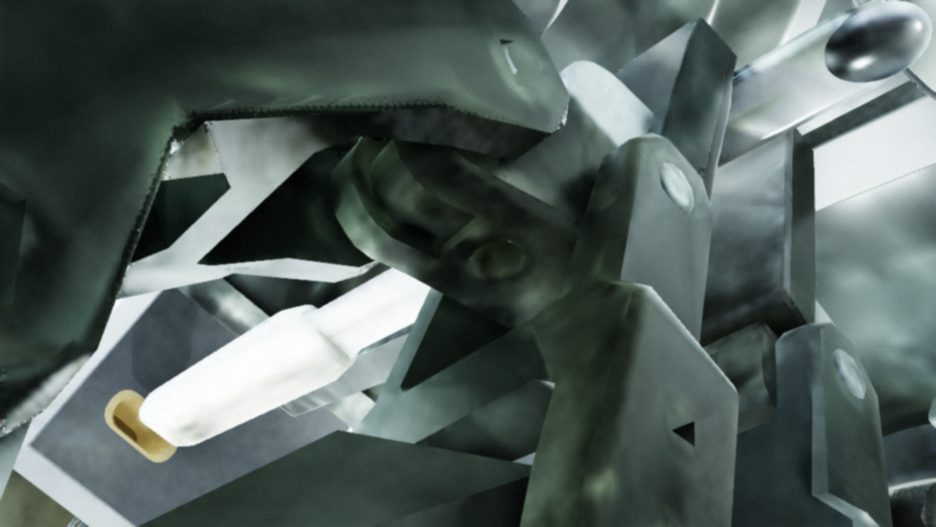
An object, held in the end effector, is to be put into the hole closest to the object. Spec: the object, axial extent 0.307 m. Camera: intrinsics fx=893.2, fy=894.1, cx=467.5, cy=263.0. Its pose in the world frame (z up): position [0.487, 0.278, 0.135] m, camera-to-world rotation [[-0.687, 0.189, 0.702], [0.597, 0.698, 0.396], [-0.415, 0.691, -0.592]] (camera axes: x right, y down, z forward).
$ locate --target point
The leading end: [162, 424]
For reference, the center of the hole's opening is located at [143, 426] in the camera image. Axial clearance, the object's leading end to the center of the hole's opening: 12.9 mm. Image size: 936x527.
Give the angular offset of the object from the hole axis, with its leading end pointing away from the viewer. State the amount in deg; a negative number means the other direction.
4
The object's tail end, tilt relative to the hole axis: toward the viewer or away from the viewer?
toward
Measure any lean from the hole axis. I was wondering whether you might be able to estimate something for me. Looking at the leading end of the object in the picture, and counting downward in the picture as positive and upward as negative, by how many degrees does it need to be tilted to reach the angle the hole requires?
-9°
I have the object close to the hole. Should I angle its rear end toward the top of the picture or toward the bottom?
Bottom
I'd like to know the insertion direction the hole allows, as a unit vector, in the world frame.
[1.00, 0.00, 0.00]
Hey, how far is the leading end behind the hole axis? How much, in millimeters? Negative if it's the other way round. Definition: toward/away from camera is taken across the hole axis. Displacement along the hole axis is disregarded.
0
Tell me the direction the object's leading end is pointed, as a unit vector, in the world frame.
[0.99, 0.15, 0.06]
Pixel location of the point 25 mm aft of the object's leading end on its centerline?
[196, 405]
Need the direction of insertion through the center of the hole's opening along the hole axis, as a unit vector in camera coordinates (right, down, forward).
[-0.69, 0.19, 0.70]
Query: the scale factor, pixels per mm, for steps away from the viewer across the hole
3.2
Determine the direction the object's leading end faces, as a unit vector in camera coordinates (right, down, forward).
[-0.61, 0.33, 0.72]
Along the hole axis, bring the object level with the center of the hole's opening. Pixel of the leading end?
[143, 426]
